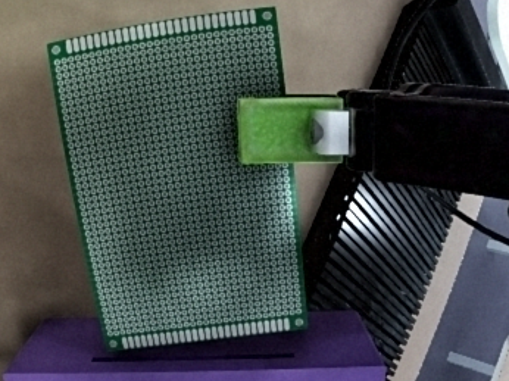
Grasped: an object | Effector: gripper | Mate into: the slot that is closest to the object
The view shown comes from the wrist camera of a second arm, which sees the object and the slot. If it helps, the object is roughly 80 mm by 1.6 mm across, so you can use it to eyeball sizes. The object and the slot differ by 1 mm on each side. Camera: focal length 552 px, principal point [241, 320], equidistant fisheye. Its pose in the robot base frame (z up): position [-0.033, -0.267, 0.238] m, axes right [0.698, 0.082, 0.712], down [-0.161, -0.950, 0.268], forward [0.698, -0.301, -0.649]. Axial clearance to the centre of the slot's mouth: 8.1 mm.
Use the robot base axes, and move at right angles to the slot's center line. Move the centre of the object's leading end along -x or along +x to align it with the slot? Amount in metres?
-x, 0.004 m

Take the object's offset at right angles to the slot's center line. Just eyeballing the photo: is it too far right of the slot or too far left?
It's too far right.

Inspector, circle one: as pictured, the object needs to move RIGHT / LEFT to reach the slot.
Left

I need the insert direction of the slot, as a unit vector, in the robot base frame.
[0.15, -0.99, 0.00]
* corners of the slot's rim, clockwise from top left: [92, 357], [294, 353], [295, 357], [90, 361]
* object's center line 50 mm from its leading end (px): [186, 215]
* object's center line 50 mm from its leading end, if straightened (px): [199, 213]

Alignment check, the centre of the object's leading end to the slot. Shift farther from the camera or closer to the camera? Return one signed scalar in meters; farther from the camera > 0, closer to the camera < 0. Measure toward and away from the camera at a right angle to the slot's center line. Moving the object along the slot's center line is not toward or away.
0.001

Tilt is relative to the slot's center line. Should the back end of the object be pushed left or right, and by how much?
Right, 5.7°

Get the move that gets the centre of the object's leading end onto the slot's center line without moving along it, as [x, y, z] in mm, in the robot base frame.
[-4.1, -0.6, -4.5]
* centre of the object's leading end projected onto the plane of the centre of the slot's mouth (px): [206, 358]

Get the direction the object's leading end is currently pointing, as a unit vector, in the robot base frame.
[0.22, -0.97, 0.07]

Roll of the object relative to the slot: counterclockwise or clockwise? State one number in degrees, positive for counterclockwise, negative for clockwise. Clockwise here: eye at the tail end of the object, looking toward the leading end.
0.3
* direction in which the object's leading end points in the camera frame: [0.12, 0.91, 0.40]
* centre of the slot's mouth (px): [191, 358]
